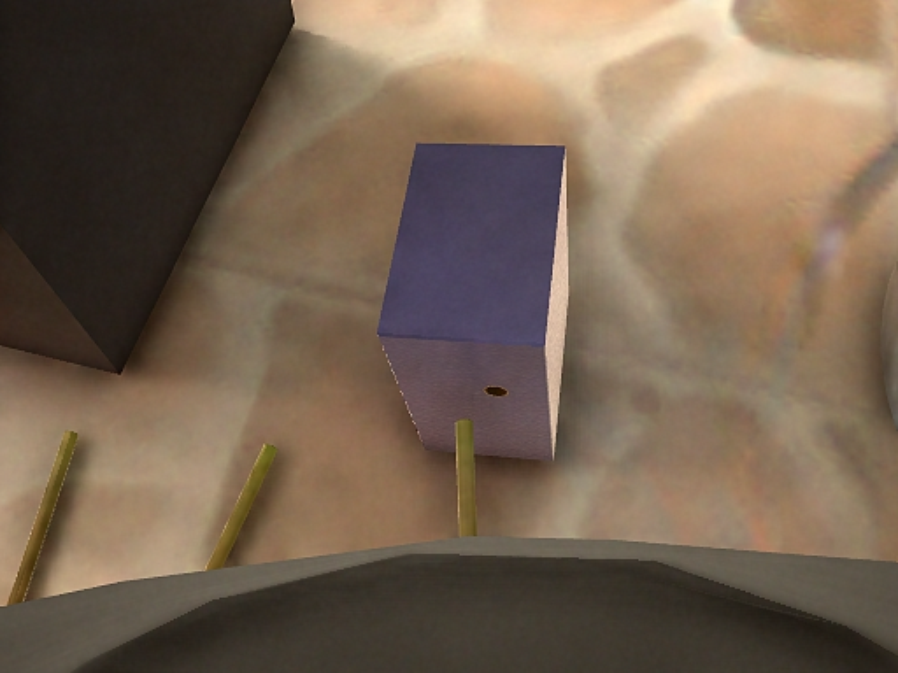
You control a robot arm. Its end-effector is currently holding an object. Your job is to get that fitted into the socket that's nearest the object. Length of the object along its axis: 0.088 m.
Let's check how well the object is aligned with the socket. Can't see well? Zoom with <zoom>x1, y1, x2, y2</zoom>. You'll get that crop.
<zoom>350, 290, 590, 530</zoom>
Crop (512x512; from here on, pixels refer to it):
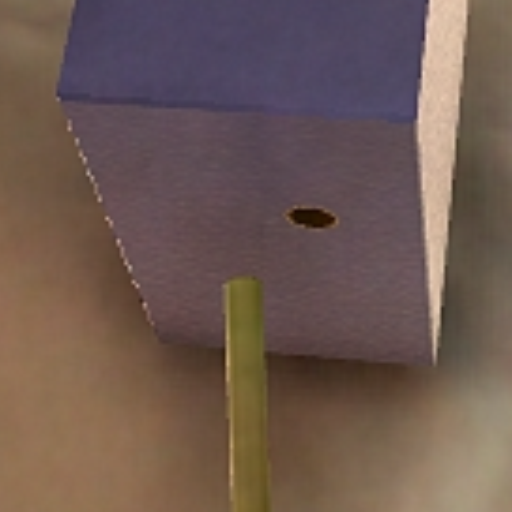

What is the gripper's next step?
Tilt the object's tail end 9° to the left, pivoting on its leading end. Shift the object 0.59 cm to the right and 0.52 cm nearer to the camera. Then push it straight in.

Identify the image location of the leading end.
(243, 283)

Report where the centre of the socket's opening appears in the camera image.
(311, 217)

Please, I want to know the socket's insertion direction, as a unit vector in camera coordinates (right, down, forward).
[0.14, -0.87, 0.47]

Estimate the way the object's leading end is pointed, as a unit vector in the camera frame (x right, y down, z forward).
[-0.01, -0.88, 0.47]

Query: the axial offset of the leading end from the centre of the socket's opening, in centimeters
0.60 cm

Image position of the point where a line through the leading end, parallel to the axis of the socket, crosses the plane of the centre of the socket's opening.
(251, 230)

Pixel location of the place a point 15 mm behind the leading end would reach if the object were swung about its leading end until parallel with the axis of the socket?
(223, 423)

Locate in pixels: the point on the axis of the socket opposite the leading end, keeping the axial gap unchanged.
(304, 272)
